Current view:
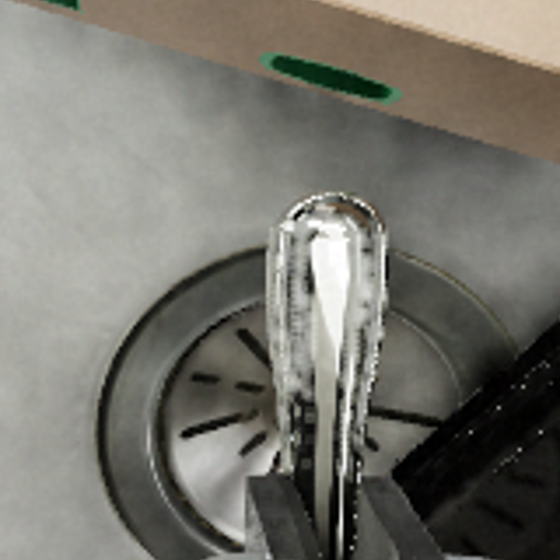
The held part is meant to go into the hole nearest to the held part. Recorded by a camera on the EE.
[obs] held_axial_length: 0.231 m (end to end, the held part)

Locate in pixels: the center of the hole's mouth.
[330, 78]
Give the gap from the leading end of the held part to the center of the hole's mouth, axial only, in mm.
20 mm
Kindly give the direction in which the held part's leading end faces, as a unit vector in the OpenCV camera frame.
[0.01, -0.99, -0.11]
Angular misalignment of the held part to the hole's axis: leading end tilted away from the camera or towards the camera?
Towards
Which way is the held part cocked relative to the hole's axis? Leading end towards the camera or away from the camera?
Towards
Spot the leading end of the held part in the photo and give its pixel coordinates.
[329, 188]
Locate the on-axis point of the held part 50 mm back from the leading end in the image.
[320, 475]
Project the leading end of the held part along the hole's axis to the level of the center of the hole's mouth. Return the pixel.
[362, 76]
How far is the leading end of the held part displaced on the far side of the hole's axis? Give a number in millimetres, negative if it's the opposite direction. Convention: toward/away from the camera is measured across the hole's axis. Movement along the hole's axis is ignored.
-5
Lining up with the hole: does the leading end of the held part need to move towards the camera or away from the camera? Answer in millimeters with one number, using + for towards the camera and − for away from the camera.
-5
